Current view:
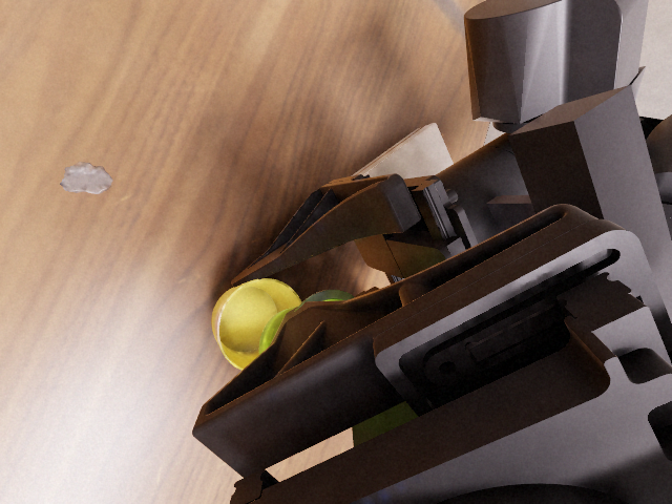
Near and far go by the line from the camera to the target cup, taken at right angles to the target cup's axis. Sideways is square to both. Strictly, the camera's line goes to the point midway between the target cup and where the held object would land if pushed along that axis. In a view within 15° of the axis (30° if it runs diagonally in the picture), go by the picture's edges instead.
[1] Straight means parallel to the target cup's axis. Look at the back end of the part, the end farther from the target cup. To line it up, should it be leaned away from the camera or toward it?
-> Toward it

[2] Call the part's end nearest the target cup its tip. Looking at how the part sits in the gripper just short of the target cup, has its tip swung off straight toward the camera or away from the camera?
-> Its tip has swung 4° toward the camera.

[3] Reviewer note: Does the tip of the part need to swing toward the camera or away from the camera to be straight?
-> The tip needs to swing 4° away from the camera.

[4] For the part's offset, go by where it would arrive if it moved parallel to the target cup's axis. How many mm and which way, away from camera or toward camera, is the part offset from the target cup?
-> 11.4 mm away from the camera.

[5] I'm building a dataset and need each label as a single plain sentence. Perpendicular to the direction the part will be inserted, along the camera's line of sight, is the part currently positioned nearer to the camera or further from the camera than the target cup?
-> It is positioned further from the camera.

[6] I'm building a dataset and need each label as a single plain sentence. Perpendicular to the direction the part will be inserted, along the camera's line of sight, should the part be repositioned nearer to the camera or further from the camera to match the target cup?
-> It should be repositioned nearer to the camera.

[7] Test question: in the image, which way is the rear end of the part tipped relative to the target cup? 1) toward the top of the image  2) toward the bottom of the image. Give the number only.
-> 1

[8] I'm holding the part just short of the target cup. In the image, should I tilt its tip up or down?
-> Up

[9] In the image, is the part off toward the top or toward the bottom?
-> Bottom

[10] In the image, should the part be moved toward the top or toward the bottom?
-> Top
